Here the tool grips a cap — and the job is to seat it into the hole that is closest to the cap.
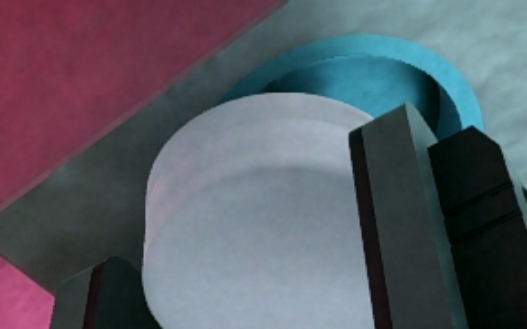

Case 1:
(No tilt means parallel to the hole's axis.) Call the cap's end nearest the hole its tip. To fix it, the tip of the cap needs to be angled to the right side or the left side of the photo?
It needs to be angled to the left side.

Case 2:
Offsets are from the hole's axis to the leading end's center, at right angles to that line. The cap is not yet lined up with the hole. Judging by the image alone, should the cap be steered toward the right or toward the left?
Toward the right

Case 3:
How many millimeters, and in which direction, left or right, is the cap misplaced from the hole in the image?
7.7 mm, left

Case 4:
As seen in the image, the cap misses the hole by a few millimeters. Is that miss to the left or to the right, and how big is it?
To the left, 7.7 mm

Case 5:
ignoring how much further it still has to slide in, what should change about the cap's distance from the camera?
make it farther

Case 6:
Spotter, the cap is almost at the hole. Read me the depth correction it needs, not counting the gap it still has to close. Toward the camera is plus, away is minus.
-4.1 mm

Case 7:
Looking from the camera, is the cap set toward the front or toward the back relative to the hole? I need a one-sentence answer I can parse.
It is set toward the front.
